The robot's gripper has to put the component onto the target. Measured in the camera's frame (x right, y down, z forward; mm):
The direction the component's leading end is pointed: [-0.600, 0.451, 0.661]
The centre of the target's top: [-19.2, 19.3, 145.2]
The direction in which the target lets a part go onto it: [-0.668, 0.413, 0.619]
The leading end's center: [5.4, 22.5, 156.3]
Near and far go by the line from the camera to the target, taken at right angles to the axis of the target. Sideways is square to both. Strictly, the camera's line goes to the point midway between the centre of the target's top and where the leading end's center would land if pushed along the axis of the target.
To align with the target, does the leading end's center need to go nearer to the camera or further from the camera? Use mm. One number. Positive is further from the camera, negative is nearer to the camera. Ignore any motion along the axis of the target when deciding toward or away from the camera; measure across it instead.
-22.5

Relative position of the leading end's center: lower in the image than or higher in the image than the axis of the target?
lower

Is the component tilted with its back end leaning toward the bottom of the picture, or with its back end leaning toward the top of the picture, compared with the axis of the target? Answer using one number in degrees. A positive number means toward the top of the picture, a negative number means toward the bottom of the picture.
3

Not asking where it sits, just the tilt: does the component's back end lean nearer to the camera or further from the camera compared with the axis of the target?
nearer
